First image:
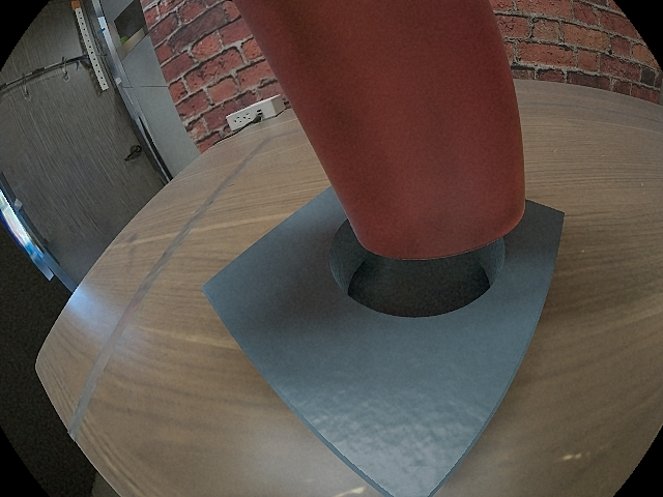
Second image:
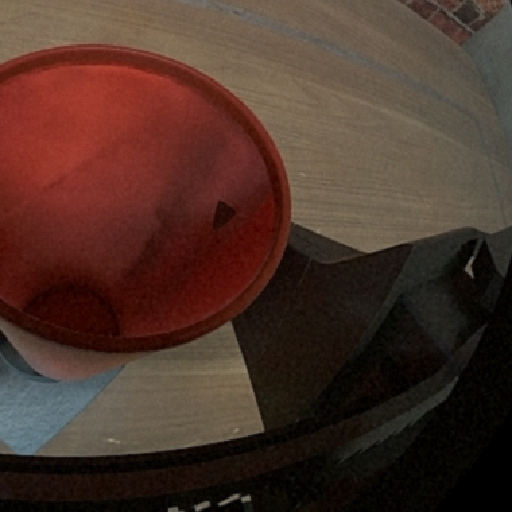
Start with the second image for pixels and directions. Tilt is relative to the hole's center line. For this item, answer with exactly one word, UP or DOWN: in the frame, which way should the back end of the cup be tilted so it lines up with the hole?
DOWN
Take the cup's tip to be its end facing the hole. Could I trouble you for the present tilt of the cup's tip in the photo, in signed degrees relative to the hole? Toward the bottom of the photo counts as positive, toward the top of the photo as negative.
+16°
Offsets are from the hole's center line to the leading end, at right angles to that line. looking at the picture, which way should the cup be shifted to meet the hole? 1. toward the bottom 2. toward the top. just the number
2
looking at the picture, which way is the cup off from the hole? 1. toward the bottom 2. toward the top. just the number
1
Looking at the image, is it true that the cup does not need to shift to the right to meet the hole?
Yes
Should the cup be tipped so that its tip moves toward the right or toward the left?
Its tip should move toward the left.
